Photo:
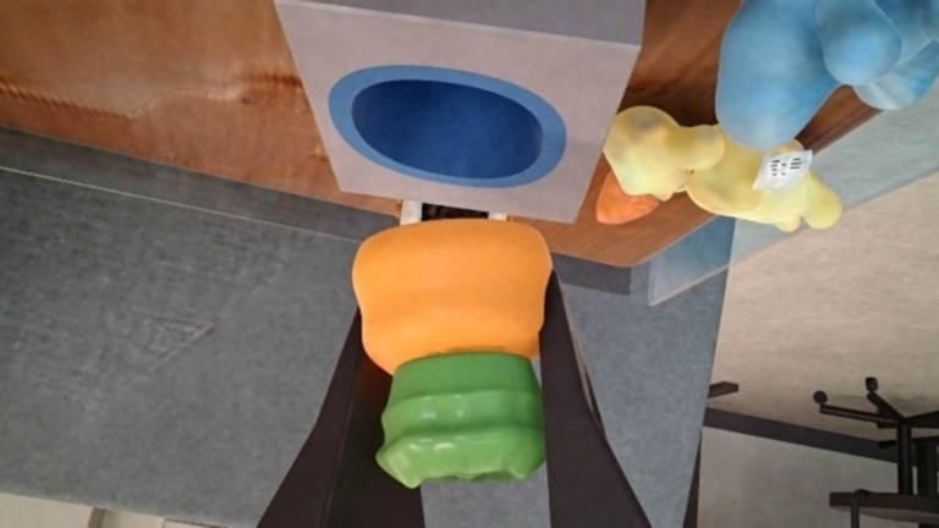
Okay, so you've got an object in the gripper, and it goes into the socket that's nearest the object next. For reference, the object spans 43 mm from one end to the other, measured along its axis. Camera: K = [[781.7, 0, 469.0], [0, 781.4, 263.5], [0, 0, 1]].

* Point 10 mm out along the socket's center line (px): (440, 179)
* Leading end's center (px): (452, 251)
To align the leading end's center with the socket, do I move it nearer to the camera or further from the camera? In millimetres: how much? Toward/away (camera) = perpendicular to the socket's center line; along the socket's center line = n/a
0 mm
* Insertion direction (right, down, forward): [0.15, -0.94, 0.32]
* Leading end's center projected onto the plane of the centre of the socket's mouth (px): (470, 138)
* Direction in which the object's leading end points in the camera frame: [-0.06, -0.95, 0.31]
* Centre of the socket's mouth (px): (448, 134)
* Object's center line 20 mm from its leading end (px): (458, 354)
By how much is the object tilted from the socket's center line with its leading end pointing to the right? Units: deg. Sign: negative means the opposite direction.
-12.2
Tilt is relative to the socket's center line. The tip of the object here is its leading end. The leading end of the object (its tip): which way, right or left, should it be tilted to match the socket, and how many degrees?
Right, 12.2°
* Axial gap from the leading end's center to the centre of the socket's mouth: 24 mm
